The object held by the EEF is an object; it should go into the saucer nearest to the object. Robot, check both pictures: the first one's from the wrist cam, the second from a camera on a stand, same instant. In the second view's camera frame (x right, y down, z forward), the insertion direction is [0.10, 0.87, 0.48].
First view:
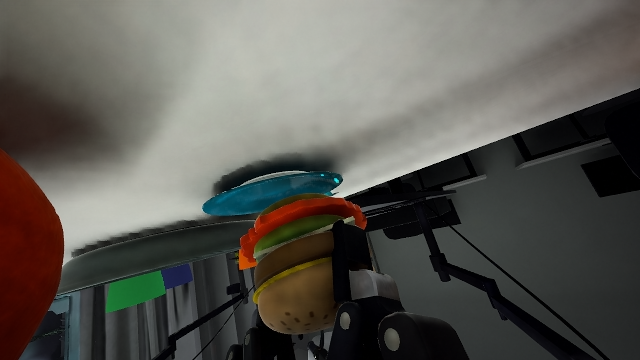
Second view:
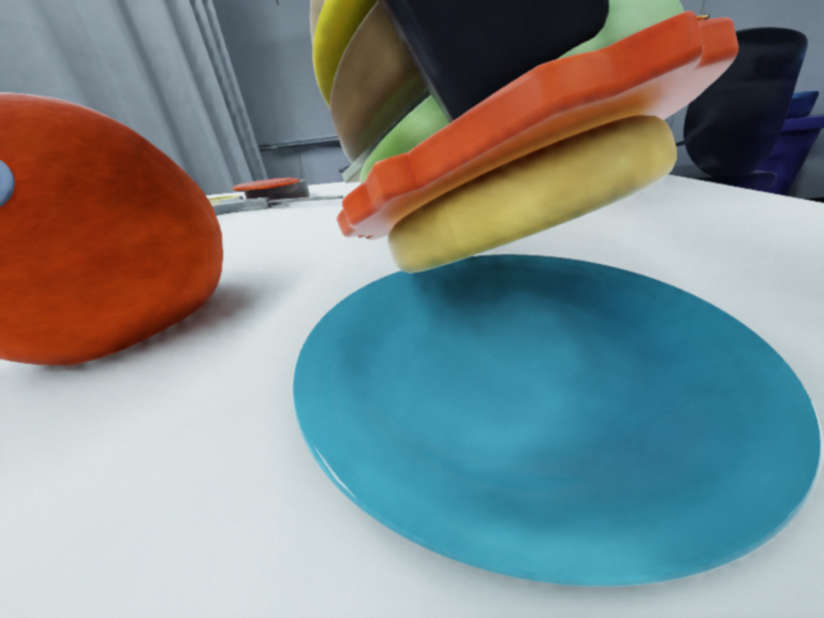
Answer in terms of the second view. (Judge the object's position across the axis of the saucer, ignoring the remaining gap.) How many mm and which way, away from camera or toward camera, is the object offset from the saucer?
12 mm away from the camera.
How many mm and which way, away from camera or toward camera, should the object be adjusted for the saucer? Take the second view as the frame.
12 mm toward the camera.
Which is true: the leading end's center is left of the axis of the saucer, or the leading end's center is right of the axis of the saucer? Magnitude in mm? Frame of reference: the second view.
right, 3 mm
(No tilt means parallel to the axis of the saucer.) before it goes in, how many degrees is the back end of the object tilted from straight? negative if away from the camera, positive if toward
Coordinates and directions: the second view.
-14.2°
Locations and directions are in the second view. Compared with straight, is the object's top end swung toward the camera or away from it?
The top end is swung away from the camera.
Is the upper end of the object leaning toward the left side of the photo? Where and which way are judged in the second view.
Yes
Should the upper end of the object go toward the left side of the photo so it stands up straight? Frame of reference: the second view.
No
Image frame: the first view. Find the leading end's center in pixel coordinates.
(299, 217)
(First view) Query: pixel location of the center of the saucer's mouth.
(278, 197)
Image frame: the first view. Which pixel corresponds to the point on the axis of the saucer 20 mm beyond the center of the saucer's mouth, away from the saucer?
(284, 224)
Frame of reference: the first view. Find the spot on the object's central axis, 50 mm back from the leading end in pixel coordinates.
(316, 294)
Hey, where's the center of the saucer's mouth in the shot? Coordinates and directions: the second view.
(502, 323)
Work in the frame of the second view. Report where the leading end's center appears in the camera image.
(519, 234)
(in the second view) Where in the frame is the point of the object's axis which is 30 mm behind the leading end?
(478, 109)
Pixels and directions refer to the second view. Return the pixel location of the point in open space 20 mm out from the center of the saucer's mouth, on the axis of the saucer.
(506, 243)
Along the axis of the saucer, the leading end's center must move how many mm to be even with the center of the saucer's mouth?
19 mm
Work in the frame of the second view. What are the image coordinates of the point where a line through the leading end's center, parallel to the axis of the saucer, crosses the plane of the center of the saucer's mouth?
(514, 301)
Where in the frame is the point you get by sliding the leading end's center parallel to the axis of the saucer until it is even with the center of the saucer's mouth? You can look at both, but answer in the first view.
(293, 192)
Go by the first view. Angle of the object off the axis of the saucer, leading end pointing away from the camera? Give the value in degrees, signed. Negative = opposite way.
25.0
